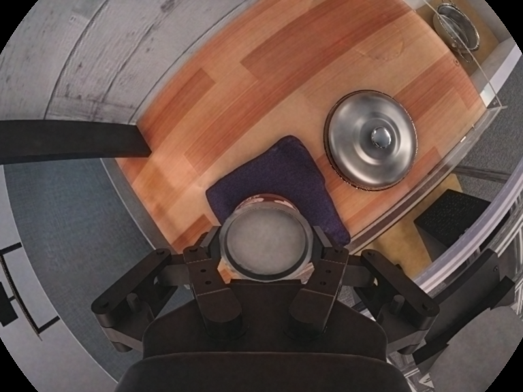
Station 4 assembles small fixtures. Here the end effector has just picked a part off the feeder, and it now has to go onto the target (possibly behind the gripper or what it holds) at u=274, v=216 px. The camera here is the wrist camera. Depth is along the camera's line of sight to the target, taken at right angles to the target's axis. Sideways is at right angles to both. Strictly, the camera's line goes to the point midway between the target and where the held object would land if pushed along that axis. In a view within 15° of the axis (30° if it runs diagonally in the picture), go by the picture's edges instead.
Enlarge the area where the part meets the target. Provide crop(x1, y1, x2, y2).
crop(150, 40, 460, 350)
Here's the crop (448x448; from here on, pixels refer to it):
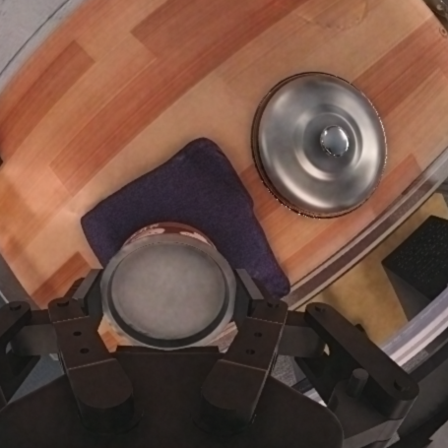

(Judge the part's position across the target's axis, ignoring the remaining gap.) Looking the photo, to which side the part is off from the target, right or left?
Left

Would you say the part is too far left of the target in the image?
Yes

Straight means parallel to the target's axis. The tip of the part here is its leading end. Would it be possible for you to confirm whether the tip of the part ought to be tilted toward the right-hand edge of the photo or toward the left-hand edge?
It ought to be tilted toward the right-hand edge.

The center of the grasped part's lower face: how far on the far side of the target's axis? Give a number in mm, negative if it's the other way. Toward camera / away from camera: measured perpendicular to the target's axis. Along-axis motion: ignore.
+9.7

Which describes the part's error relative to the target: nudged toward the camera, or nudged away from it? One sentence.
It's nudged away from the camera.

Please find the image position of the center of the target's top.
(180, 255)

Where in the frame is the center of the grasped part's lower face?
(168, 273)

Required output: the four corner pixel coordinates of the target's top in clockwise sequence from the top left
(71, 212), (213, 130), (294, 297), (152, 352)

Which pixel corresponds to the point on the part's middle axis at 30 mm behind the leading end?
(167, 299)

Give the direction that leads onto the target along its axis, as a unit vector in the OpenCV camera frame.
[0.22, -0.19, 0.96]

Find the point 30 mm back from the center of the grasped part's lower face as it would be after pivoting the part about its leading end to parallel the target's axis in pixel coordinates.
(156, 294)

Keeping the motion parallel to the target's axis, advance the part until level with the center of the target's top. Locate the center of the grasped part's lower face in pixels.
(171, 267)
